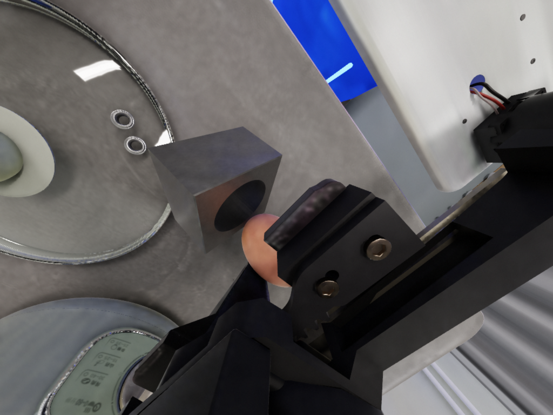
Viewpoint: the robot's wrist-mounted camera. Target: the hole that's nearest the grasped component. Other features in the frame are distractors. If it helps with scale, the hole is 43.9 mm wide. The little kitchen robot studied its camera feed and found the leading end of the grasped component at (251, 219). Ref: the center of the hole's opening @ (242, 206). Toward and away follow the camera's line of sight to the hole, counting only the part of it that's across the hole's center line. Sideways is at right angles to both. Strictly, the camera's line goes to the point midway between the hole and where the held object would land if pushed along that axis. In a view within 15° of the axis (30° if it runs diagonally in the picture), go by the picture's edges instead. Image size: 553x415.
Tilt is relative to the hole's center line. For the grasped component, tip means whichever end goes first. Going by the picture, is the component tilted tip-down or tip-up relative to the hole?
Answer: tip-up
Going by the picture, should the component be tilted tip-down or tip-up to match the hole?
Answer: tip-down
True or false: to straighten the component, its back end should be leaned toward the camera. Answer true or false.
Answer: false
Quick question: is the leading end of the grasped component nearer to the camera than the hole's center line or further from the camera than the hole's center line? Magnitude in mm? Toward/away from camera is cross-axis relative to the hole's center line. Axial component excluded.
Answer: 27.9 mm further
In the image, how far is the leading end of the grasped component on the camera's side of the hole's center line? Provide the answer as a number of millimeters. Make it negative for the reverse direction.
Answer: -27.9
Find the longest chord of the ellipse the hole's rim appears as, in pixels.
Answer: 67
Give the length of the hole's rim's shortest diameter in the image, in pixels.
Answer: 29
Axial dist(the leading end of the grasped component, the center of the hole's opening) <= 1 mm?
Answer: Yes
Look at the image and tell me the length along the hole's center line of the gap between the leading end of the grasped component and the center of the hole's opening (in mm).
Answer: 1.0
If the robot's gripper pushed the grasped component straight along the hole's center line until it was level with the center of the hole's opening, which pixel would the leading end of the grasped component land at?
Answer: (251, 218)
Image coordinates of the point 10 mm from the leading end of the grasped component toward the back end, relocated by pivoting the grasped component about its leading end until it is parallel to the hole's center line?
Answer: (260, 227)
